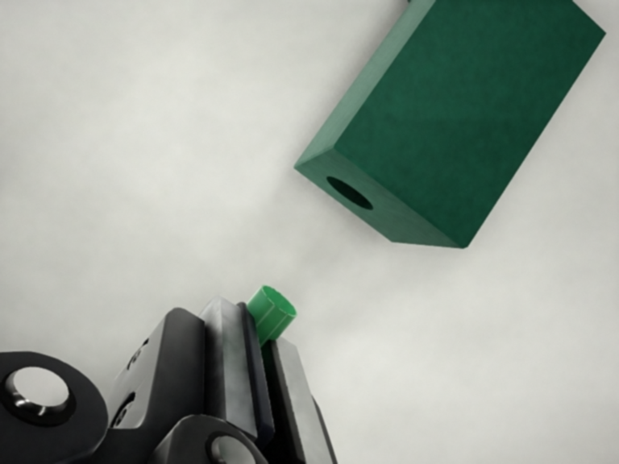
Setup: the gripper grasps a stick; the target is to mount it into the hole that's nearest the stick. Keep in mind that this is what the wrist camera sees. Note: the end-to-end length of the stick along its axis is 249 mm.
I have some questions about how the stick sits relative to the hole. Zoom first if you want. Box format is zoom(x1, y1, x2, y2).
zoom(220, 150, 430, 360)
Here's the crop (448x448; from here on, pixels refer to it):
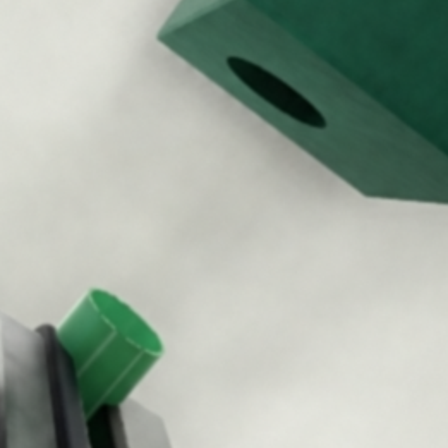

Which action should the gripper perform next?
Swing the stick's rear end 6 degrees to the right and 15 degrees nearer to the camera, pivoting on its leading end. Shift the stick 2.4 mm further from the camera. Then guide it straight in.

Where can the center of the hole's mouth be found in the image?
(276,92)

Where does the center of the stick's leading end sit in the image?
(126,321)

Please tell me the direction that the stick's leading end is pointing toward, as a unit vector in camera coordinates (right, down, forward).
[0.64, -0.75, -0.14]

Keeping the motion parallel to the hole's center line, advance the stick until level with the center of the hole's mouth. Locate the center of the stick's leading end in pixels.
(285,91)
